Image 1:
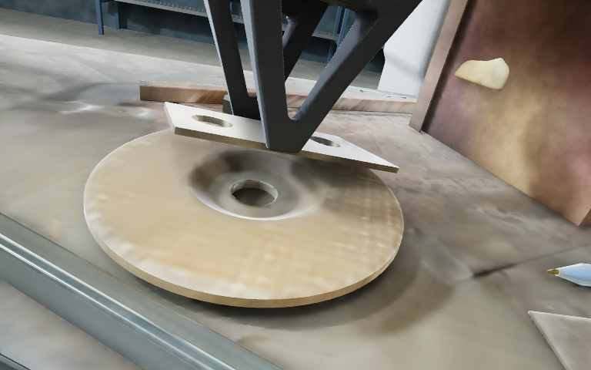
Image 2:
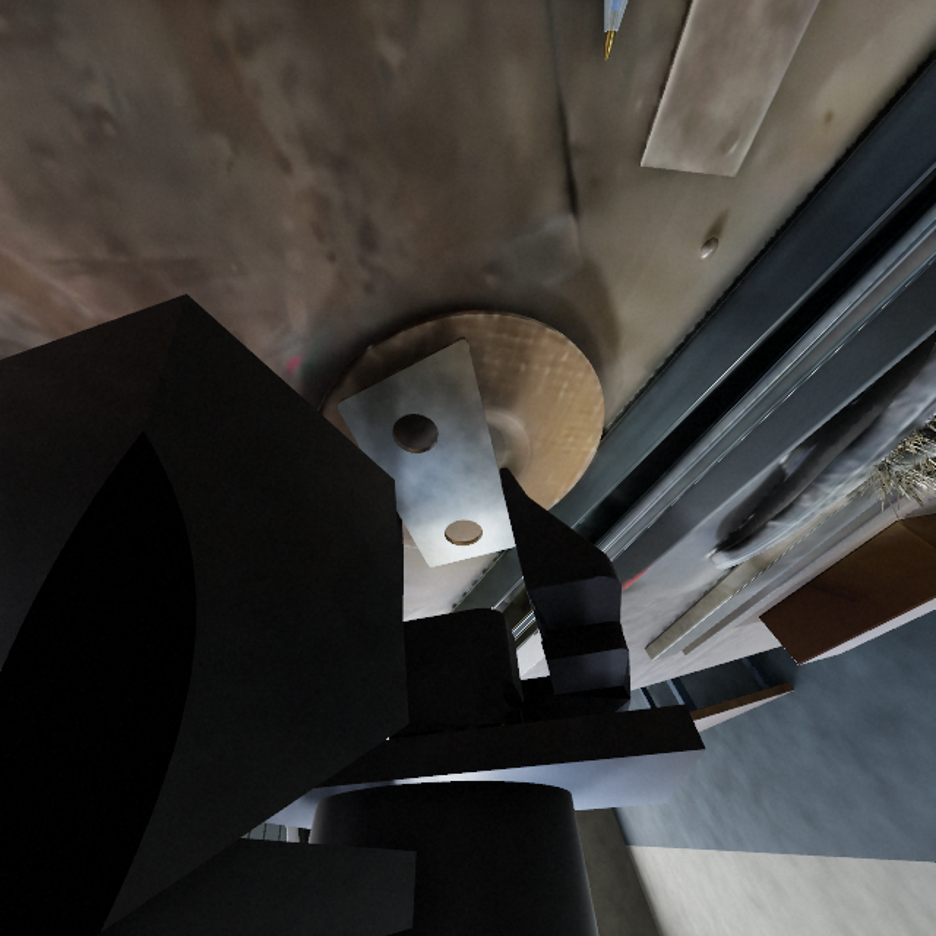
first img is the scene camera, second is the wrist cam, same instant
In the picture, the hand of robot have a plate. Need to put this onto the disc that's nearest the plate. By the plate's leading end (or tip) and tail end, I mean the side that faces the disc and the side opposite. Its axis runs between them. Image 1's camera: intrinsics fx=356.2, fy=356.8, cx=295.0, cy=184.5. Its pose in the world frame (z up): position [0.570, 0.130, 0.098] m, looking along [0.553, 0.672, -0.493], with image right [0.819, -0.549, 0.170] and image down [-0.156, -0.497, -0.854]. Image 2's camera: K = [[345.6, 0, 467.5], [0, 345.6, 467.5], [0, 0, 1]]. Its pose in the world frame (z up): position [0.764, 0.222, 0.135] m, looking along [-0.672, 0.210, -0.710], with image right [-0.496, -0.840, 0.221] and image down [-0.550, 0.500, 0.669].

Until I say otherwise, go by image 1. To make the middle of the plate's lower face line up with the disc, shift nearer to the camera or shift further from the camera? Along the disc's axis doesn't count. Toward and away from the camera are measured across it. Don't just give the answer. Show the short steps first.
Image 1: leading end at [281, 140], disc at [256, 179]
Image 2: leading end at [443, 476], disc at [468, 464]
Let g be the gap along the axis, d the offset away from image 1's camera, and s the offset to the right in image 1
s ≈ 9.0 mm
In image 1 it looks 20.9 mm out along the axis: 0.87 g + 0.49 d - 0.01 s = 20.9
In image 2 it looks -11.9 mm across the axis (right is positive): -0.96 d + 0.29 s = -11.9
Solving: g = 15.6 mm, d = 15.1 mm
So: Nearer
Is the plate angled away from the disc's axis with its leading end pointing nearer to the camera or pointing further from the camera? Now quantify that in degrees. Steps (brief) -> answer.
If it were straight, the plate would be seen about 67° from end-on
It's seen about 78° from end-on
Its tail end leans 78 - 67 = 11° further from the camera, so its leading end points nearer to the camera
So: Nearer, 11°
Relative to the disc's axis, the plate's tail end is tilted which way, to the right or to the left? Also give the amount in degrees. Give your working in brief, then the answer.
Leading end at [281, 140]
10 mm back along its center line: [286, 121]
If it were straight, that would be at [284, 121]
The difference has a component of 1.9 px to the right
At about 2.05 px/mm, that's 1.9 / 2.05 = 0.9 mm
Its tail end leans asin(0.9 / 10) = 5° that way, so its leading end points to the left
So: Right, 5°
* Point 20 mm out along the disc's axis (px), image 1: [261, 141]
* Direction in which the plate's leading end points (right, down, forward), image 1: [-0.26, 0.91, 0.31]
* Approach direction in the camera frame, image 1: [-0.17, 0.85, 0.49]
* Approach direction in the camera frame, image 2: [-0.22, -0.67, 0.71]
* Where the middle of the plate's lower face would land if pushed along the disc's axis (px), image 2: [437, 453]
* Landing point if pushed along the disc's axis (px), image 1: [276, 168]
